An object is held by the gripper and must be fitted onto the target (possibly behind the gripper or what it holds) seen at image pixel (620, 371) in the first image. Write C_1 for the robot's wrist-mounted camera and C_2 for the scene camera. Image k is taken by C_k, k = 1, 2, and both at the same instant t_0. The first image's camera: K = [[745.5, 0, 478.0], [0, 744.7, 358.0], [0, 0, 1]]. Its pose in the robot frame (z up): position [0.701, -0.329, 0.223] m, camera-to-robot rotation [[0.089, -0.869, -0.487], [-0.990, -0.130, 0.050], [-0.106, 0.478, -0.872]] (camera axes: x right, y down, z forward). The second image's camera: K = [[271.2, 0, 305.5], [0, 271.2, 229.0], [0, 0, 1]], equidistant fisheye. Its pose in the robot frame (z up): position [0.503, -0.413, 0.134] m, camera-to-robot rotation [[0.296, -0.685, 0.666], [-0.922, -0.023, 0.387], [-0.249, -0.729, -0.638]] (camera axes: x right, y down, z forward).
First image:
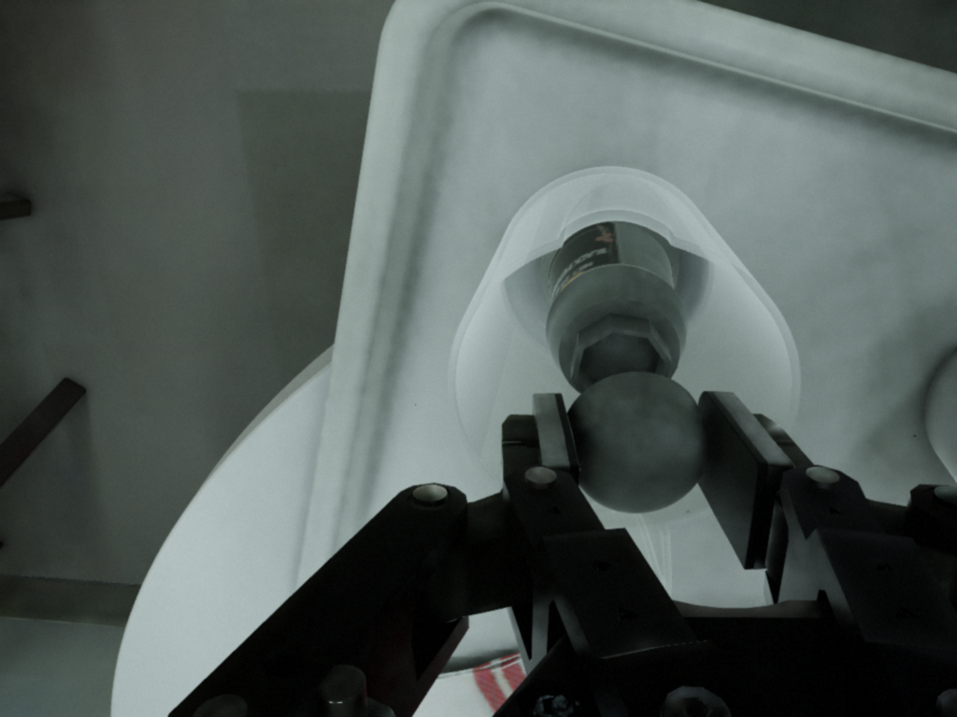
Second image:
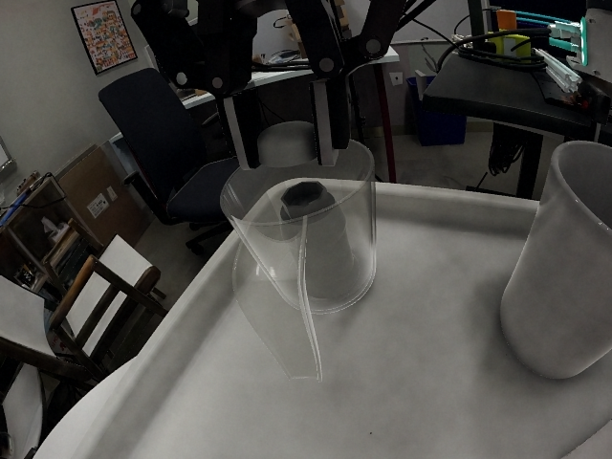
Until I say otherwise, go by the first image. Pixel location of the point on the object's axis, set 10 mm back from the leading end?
(640, 459)

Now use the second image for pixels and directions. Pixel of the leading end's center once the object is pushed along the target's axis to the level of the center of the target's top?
(304, 195)

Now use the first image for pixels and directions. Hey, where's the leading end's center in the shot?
(631, 434)

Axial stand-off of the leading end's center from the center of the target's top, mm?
25 mm

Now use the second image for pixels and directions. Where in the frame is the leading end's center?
(290, 152)

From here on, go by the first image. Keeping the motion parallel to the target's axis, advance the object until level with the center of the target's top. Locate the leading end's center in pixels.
(624, 377)

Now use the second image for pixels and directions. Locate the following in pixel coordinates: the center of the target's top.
(303, 193)

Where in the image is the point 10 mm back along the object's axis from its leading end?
(287, 133)

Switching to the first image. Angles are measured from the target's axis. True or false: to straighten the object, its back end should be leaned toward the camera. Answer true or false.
false

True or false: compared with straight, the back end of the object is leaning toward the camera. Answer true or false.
true

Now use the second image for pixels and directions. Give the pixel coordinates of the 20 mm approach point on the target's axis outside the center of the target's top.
(292, 161)

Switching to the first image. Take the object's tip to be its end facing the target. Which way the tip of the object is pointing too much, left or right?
It points too much to the left.

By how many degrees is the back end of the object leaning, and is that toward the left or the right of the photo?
6°, toward the right.

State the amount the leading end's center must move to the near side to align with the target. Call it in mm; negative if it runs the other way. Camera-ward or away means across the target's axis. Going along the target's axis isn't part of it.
2

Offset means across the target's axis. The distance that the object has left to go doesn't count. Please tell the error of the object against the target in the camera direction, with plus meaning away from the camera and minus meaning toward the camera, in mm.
+2 mm
